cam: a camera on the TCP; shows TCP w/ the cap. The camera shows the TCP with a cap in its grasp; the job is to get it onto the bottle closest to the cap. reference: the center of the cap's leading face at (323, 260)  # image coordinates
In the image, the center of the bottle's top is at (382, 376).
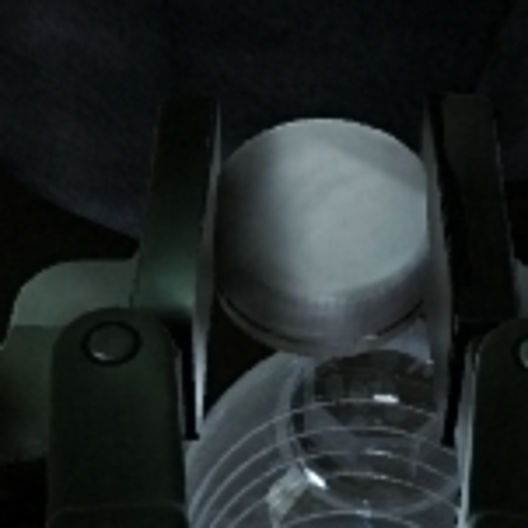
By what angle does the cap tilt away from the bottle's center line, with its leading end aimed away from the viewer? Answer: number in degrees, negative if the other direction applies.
0
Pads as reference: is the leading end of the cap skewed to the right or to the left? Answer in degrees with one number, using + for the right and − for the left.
+1
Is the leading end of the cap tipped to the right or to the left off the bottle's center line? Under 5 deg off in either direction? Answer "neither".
neither
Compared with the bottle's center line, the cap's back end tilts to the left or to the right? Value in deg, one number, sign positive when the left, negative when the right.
0
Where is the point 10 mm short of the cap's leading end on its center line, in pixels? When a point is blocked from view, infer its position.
(324, 211)
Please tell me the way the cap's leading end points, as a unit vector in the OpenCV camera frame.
[0.03, 0.64, 0.76]
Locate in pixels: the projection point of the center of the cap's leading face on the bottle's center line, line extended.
(392, 266)
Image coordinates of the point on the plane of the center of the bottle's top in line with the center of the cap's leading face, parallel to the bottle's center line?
(319, 370)
